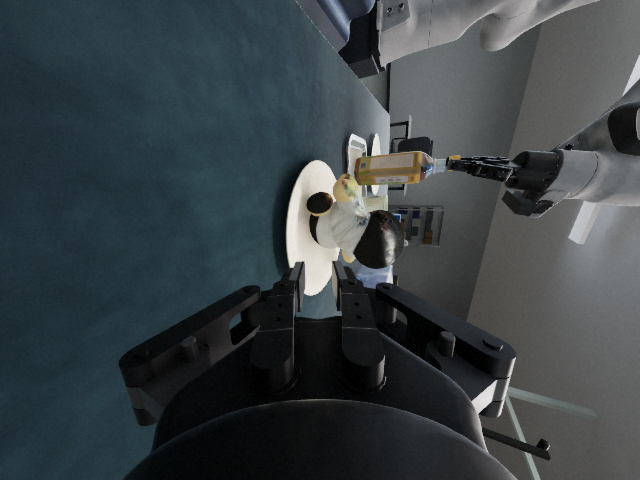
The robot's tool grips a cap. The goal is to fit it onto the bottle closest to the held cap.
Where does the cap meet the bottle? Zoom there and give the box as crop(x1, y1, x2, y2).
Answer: crop(390, 120, 490, 220)
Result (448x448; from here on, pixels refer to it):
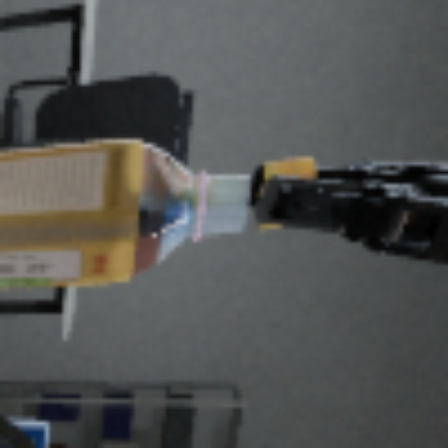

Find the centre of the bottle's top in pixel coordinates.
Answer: [245, 203]

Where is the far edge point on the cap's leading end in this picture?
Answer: [257, 197]

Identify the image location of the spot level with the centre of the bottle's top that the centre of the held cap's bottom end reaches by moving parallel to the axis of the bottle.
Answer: [243, 198]

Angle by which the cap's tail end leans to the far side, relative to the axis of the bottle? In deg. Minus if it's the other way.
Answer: -2

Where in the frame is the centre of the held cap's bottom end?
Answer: [261, 197]

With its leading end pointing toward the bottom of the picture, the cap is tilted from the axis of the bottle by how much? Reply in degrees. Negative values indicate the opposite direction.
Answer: 4

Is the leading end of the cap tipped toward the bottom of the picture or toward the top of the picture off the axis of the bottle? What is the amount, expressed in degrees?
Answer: 4° down

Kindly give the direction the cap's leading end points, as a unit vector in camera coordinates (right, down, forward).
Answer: [-0.89, -0.01, 0.45]
